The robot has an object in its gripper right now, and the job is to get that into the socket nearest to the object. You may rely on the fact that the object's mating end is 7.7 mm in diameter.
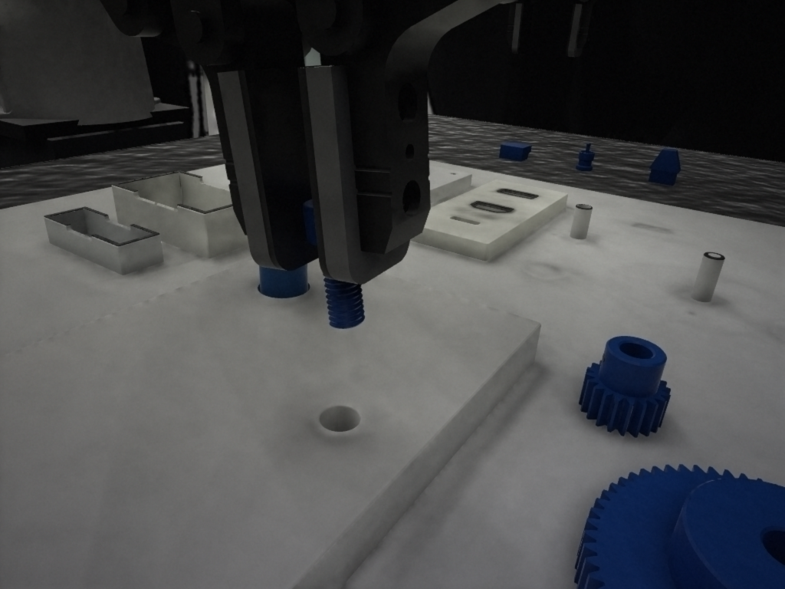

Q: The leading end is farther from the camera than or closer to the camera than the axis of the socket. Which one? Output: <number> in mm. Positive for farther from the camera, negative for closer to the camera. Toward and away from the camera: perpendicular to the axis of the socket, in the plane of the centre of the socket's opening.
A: 5
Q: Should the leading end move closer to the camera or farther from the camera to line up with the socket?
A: Closer
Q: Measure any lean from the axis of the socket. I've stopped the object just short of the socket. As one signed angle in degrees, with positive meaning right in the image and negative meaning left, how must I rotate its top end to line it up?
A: 7°
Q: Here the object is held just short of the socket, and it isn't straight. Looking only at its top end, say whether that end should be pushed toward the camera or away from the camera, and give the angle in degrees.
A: Toward the camera, 5°
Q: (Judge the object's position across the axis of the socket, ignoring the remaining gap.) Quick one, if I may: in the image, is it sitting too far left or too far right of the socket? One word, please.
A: right
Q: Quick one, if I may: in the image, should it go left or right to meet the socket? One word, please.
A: left
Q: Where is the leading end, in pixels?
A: [347, 321]
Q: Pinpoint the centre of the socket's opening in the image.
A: [340, 417]
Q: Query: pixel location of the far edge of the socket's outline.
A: [340, 405]
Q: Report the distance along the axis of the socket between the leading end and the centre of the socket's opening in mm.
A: 22 mm
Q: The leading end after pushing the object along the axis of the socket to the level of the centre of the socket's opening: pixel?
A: [346, 404]
